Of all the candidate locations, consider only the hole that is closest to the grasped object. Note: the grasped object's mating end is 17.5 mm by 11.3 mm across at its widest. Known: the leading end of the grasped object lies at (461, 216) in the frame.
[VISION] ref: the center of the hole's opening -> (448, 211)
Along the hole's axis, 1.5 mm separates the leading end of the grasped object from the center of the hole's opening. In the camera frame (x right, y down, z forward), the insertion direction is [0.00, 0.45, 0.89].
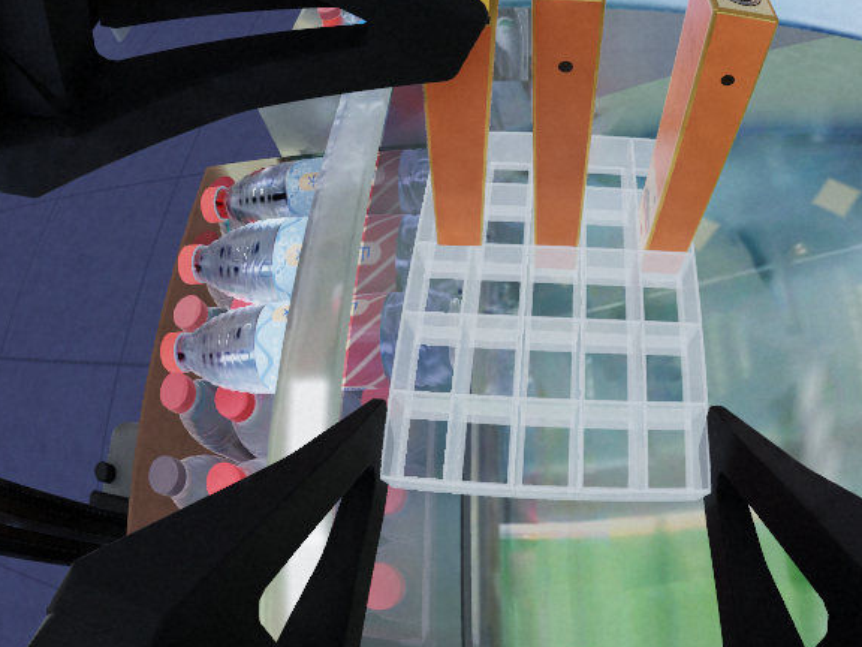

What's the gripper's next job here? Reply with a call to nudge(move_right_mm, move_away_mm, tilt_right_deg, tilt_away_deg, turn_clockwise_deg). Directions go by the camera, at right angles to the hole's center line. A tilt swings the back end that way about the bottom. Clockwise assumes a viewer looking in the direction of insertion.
nudge(-3.0, 3.6, -5, 6, 4)
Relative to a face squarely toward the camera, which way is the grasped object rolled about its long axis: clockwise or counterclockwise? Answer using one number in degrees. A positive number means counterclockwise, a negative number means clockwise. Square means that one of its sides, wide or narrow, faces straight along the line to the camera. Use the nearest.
-4
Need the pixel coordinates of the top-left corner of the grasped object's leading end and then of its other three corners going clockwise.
(441, 187), (484, 188), (482, 247), (436, 246)
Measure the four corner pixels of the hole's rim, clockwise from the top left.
(429, 183), (477, 184), (469, 242), (418, 241)
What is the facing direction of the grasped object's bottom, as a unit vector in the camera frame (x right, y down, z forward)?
[-0.12, 0.38, 0.92]
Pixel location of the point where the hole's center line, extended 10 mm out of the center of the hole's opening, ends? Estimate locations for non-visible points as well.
(442, 187)
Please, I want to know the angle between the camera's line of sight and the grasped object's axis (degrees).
31°
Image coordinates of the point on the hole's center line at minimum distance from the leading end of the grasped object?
(447, 208)
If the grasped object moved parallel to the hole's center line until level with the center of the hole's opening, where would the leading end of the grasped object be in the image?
(462, 220)
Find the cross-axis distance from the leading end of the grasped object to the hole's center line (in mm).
4.7 mm
